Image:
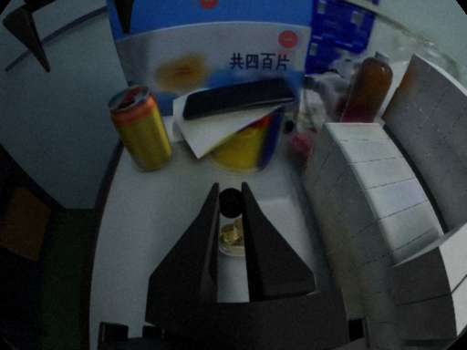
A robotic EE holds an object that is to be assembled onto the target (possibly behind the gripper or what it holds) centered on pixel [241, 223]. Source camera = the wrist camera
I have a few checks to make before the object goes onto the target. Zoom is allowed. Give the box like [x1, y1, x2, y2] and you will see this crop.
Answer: [180, 170, 280, 270]
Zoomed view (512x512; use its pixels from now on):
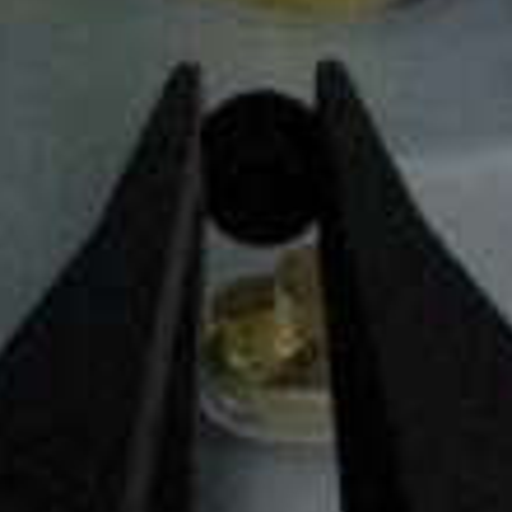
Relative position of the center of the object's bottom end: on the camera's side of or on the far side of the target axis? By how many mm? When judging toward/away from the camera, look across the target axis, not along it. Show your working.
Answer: Leading end at (264, 202), target at (313, 275)
Gap along the axis ≈ 30.3 mm
Pushed straight on, it lands at (269, 288)
Its miss has a component of 13.1 px towards the camera
Scale that way ≈ 5.91 px/mm
Offset = 13.1 / 5.91 = 2.2 mm
Answer: 2.2 mm to the camera's side
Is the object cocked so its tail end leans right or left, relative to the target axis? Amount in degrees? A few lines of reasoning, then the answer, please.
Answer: Leading end at (264, 202)
10 mm back along its center line: (262, 151)
If it were straight, that would be at (261, 166)
The difference has a component of 0.5 px right
At about 8.22 px/mm, that's 0.5 / 8.22 = 0.1 mm
Its tail end leans asin(0.1 / 10) = 1° that way, so its leading end points left
Answer: 1 deg right
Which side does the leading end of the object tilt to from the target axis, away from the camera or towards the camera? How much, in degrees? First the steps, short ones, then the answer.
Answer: Leading end at (264, 202)
10 mm back along its center line: (262, 151)
If it were straight, that would be at (261, 166)
The difference has a component of 15.5 px away from the camera
At about 7.25 px/mm, that's 15.5 / 7.25 = 2.1 mm
Its tail end leans asin(2.1 / 10) = 12° that way, so its leading end points towards the camera
Answer: 12 deg towards
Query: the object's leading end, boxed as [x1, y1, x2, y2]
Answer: [205, 158, 322, 250]
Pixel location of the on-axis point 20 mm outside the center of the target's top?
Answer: (315, 220)
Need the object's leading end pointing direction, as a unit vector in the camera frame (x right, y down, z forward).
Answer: [0.01, 0.75, 0.66]
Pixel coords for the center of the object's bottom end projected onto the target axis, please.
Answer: (316, 187)
